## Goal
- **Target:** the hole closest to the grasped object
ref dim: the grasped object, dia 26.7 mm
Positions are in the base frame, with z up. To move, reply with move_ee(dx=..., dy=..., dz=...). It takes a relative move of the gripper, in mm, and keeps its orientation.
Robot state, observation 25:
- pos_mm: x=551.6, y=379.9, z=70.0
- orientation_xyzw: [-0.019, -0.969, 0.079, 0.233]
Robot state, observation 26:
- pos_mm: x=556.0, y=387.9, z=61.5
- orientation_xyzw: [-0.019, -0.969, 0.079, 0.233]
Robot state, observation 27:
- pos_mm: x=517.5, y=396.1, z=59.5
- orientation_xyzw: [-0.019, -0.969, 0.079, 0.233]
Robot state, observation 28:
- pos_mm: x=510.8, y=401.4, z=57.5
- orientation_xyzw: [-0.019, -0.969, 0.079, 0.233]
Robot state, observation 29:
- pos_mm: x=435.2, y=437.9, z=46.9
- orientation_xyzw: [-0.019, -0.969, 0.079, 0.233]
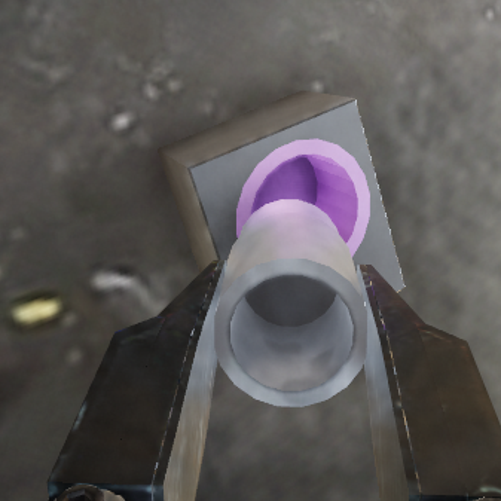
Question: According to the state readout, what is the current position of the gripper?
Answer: x=435.2, y=437.9, z=46.9
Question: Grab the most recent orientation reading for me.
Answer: [-0.019, -0.969, 0.079, 0.233]
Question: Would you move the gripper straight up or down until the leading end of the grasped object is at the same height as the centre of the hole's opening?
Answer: move_ee(dx=0.0, dy=0.0, dz=-13.0)
